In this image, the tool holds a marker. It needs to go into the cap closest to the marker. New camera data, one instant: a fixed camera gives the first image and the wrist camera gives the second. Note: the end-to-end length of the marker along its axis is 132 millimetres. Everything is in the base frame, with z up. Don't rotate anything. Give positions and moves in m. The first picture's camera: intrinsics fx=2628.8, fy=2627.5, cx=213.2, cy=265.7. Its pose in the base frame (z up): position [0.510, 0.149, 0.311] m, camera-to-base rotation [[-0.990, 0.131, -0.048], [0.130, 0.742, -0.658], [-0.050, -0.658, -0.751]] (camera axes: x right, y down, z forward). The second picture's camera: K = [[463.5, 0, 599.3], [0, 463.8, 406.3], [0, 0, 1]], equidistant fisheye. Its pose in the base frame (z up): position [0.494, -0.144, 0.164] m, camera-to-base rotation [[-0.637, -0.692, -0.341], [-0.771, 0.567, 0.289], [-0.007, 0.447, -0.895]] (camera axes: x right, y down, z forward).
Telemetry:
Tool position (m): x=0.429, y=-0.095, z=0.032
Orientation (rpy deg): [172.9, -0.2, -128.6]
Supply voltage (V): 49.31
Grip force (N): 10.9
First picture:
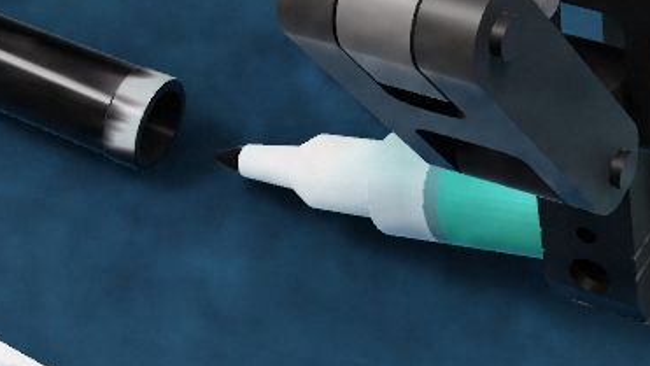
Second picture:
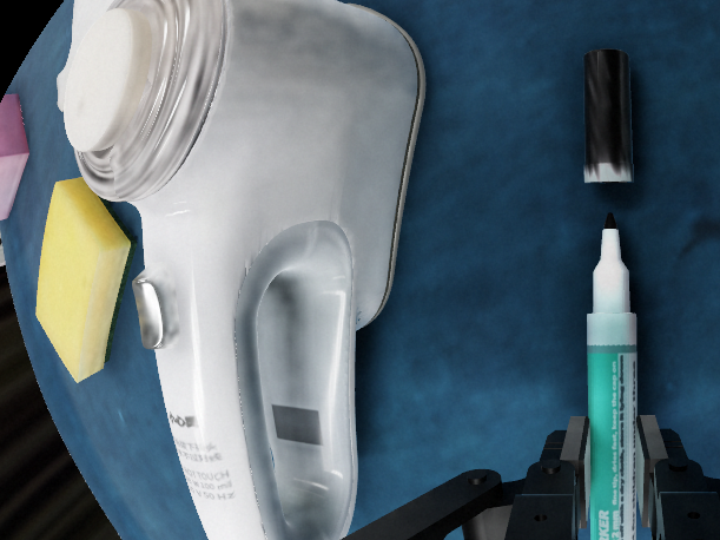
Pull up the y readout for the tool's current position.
-0.095
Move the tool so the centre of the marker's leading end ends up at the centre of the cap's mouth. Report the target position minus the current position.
x=0.008, y=-0.006, z=0.002
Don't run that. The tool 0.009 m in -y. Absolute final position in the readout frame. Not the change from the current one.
x=0.429, y=-0.104, z=0.032
